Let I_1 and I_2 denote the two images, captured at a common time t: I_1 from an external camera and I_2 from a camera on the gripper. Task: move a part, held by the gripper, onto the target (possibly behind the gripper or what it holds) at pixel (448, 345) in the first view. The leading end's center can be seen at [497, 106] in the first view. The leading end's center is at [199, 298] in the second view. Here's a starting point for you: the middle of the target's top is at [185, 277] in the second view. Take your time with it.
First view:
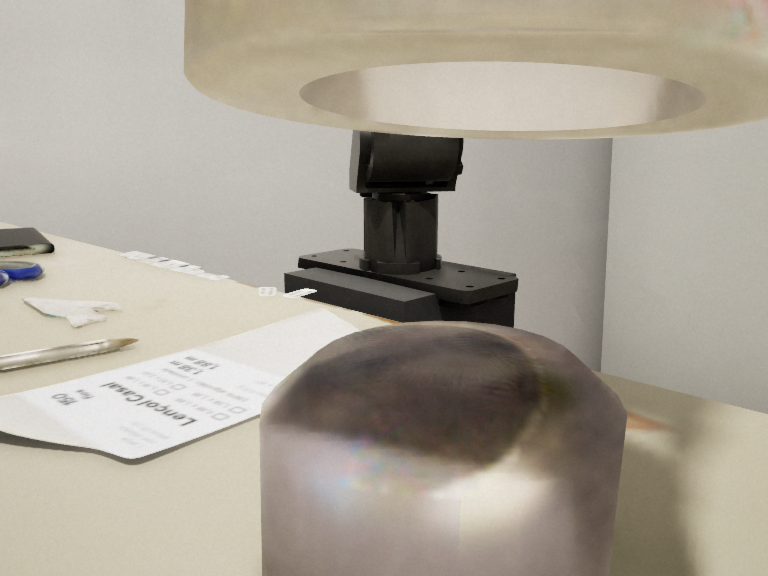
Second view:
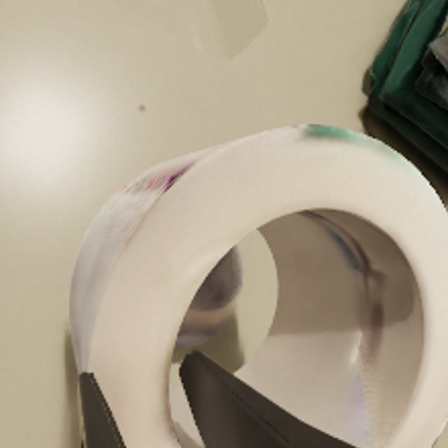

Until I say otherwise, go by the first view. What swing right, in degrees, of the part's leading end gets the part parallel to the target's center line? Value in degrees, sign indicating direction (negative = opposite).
0.6
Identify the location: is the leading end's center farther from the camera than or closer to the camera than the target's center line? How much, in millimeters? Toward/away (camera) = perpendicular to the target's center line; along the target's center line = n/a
farther, 6.5 mm
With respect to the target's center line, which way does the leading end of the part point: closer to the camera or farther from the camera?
closer
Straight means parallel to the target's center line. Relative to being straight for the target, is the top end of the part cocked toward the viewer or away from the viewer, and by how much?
Away from the viewer, 7.1°
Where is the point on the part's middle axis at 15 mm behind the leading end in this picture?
[501, 25]
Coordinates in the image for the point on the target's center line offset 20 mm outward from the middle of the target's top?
[450, 246]
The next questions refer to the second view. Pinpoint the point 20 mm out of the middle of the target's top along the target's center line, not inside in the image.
[196, 278]
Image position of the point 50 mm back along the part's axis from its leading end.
[244, 325]
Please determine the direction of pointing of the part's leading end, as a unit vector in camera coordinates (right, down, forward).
[-0.38, -0.09, 0.92]
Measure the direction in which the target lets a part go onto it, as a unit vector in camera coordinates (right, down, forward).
[-0.37, 0.03, 0.93]
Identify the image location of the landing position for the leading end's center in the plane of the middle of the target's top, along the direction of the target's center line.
[172, 293]
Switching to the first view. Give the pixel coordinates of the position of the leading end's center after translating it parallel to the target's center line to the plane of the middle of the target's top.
[488, 337]
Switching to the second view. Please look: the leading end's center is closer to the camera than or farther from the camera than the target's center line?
closer
